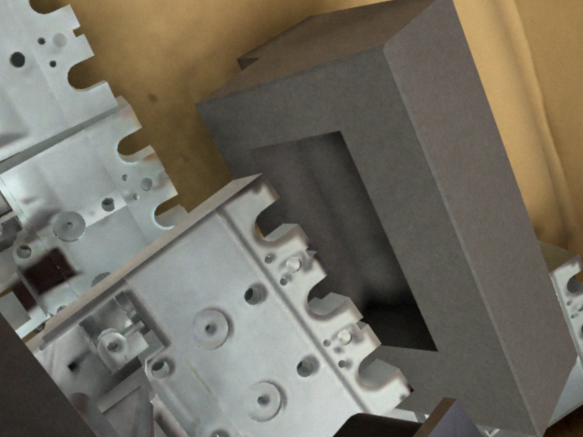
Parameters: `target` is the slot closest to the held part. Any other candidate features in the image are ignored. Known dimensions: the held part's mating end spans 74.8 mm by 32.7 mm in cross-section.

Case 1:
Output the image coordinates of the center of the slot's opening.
(342, 249)
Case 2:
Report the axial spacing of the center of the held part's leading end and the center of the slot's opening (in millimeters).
15.1
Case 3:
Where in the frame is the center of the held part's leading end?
(317, 278)
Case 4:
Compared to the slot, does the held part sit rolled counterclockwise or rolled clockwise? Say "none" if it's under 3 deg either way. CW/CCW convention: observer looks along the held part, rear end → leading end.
counterclockwise
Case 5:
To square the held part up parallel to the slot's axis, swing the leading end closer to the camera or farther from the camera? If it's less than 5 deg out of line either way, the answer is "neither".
farther
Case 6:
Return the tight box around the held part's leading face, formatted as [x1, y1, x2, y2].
[232, 172, 414, 390]
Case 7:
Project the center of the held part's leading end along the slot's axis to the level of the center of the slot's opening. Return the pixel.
(342, 249)
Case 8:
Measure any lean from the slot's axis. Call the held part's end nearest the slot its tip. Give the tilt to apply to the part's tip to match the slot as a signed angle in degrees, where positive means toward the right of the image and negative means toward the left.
-10°
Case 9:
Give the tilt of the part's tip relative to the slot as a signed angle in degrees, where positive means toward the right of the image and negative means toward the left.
+10°
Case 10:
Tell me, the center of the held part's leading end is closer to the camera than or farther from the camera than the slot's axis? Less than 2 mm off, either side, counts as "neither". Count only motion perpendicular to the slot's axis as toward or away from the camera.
neither
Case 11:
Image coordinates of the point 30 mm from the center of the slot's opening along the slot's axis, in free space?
(289, 310)
